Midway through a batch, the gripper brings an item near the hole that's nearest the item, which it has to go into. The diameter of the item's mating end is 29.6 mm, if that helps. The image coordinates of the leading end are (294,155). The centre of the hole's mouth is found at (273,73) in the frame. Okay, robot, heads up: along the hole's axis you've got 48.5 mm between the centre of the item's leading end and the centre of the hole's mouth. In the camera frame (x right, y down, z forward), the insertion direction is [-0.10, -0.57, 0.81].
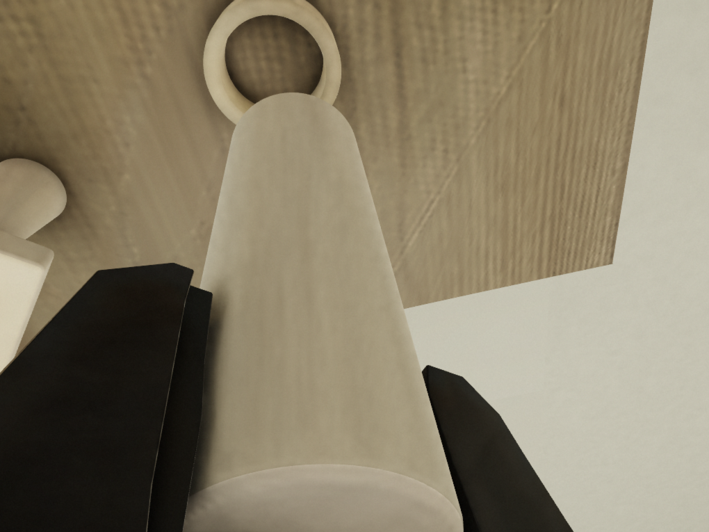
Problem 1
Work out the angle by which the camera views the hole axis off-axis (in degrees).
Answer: 14.7 degrees
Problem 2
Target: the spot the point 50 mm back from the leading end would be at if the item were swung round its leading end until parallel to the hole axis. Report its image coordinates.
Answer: (296,283)
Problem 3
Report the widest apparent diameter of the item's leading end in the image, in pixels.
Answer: 127 px
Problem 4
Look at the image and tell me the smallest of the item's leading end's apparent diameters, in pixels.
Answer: 117 px
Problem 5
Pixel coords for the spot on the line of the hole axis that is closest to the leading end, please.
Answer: (267,130)
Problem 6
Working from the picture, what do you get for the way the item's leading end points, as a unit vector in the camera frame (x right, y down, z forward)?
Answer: [-0.09, -0.59, 0.81]
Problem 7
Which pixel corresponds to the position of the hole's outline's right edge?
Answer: (327,78)
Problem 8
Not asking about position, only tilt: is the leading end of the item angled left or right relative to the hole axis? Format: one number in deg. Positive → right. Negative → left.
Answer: 0.4
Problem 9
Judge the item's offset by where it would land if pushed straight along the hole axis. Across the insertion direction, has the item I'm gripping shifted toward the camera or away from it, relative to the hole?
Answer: It has shifted away from the camera.
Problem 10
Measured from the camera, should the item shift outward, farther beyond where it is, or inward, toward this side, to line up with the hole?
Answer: Inward
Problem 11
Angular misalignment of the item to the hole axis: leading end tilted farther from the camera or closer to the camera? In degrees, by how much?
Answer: closer, 0.9 degrees
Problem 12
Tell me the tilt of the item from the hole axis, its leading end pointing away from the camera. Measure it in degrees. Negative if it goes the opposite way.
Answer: -0.9
